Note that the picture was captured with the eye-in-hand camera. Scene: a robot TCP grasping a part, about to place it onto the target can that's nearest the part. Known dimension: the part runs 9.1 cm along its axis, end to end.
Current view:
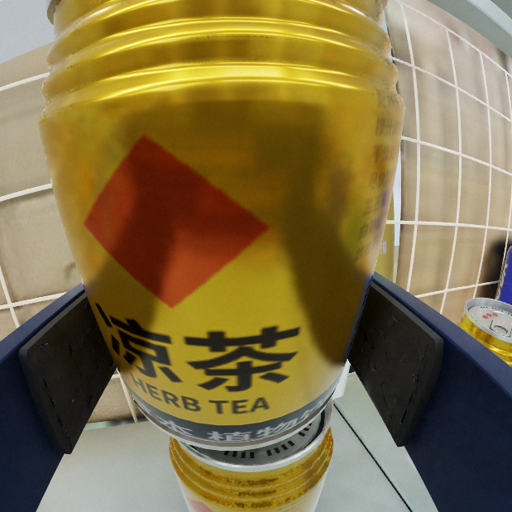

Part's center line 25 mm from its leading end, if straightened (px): (227, 272)
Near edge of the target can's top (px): (254, 468)
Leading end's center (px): (232, 351)
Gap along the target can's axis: 22.5 mm

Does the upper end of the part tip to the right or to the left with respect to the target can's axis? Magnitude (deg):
Right, 1°
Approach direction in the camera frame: [0.05, 0.88, 0.47]
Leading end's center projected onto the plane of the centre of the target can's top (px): (235, 404)

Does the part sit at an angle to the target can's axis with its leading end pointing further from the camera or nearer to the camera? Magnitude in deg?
Further, 13°

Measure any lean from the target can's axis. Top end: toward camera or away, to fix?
away
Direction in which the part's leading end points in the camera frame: [0.03, 0.75, 0.66]
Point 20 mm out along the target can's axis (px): (248, 351)
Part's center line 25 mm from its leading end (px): (228, 282)
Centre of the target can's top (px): (249, 398)

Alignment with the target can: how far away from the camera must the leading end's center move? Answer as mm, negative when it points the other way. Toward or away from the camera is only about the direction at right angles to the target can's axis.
2.8
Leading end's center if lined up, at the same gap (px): (248, 345)
